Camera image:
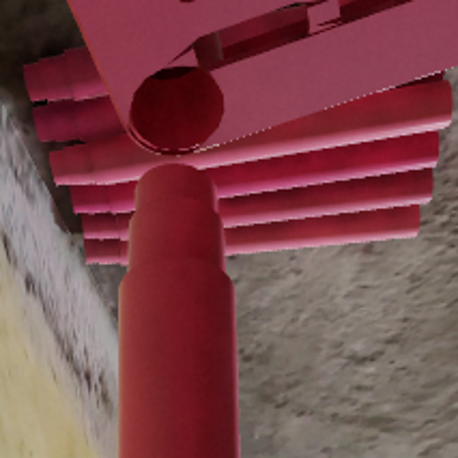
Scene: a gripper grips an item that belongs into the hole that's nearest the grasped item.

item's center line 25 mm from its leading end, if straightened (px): [190, 290]
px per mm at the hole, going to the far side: 3.9
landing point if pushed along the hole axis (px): [163, 111]
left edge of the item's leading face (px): [135, 197]
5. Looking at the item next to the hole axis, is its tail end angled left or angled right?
left
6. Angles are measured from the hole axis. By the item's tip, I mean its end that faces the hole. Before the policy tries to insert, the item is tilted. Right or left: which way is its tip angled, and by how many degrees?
Right, 7 degrees
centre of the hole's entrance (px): [177, 109]
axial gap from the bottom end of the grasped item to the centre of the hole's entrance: 23.4 mm
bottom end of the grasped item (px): [176, 194]
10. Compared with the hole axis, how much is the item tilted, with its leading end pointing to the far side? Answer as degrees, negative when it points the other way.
-4
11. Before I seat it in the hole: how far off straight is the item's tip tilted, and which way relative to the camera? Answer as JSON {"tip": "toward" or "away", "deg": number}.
{"tip": "toward", "deg": 4}
